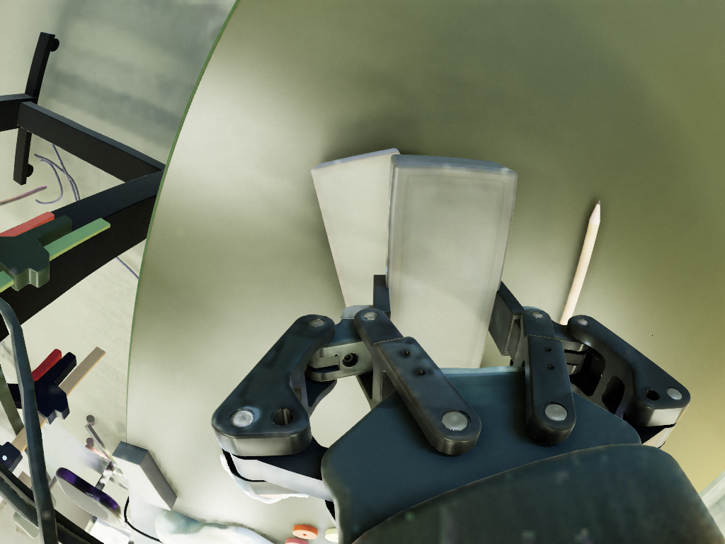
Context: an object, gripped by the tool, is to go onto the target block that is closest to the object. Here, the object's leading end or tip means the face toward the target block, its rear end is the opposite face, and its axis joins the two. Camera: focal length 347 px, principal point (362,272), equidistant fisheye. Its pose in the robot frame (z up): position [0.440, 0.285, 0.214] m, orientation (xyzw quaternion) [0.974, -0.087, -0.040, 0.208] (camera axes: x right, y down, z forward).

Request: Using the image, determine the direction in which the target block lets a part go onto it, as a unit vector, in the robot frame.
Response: [0.00, 0.00, -1.00]

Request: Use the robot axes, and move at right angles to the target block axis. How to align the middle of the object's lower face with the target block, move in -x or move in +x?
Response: -x

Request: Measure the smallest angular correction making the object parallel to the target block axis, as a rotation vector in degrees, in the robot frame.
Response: [-2, 0, 0]

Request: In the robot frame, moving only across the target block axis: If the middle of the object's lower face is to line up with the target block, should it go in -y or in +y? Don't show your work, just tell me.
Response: +y

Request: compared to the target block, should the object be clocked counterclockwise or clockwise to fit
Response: counterclockwise

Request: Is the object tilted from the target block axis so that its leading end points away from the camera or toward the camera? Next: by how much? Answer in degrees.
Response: toward, 2 degrees

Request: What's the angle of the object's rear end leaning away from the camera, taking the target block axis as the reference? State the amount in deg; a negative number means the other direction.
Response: 2

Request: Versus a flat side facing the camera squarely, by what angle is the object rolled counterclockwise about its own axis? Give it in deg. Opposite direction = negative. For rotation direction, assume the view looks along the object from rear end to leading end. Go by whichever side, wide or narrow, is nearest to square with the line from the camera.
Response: -21

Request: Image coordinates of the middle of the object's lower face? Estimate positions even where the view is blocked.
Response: (432,279)

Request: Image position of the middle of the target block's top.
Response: (377,265)

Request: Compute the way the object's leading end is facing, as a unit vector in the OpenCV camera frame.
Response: [0.04, -0.44, 0.90]

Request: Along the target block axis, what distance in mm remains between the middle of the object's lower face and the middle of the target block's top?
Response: 24 mm

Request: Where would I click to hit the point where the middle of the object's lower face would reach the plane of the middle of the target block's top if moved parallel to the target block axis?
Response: (426,261)

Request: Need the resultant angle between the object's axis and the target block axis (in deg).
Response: 2 degrees
